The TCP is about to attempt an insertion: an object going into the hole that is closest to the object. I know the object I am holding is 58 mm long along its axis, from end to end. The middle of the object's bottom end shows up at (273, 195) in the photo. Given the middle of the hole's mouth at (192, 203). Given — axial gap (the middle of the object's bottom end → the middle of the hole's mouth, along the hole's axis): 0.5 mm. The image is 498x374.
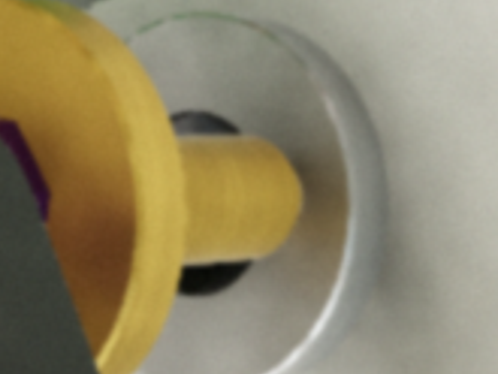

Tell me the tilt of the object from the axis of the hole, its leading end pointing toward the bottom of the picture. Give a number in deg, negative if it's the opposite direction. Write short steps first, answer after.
Leading end at (273, 195)
20 mm back along its center line: (69, 206)
If it were straight, that would be at (65, 197)
The difference has a component of 8.8 px toward the bottom of the picture
At about 17.28 px/mm, that's 8.8 / 17.28 = 0.5 mm
Its tail end leans asin(0.5 / 20) = 1° that way, so its leading end points toward the top of the picture
Answer: -1
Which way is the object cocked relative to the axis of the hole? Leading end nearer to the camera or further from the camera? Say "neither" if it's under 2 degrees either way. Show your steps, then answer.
If it were straight, the object would be seen about 37° from end-on
It's seen about 36° from end-on
Its tail end leans 37 - 36 = 1° nearer to the camera, so its leading end points further from the camera
Answer: neither
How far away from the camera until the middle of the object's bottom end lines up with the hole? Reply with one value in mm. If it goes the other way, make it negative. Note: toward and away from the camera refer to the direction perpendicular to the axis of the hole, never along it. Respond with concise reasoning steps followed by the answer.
Leading end at (273, 195), hole at (192, 203)
Gap along the axis ≈ 0.5 mm
Pushed straight in, it lands at (277, 195)
Its miss has a component of 85.1 px nearer to the camera
Scale that way ≈ 11.95 px/mm
Offset = 85.1 / 11.95 = 7.1 mm
Answer: +7.1
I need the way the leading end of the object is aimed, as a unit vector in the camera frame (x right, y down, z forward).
[0.69, 0.01, 0.72]
